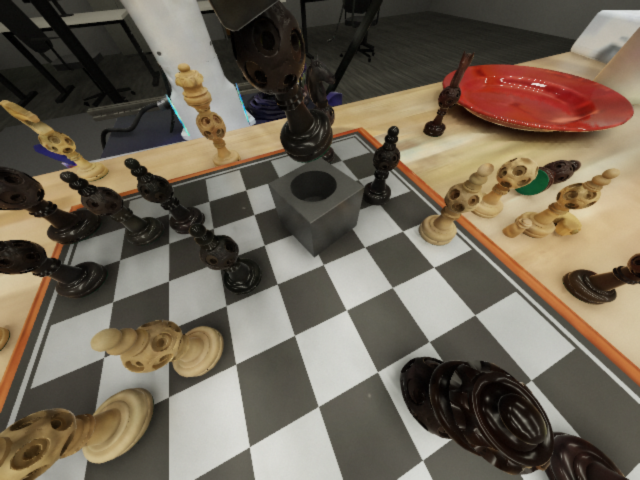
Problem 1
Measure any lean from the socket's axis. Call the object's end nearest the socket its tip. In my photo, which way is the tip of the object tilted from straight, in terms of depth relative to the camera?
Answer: Away from the camera
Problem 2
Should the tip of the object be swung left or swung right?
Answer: It should be swung left.
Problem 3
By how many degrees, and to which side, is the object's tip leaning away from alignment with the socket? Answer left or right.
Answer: 15 degrees, right
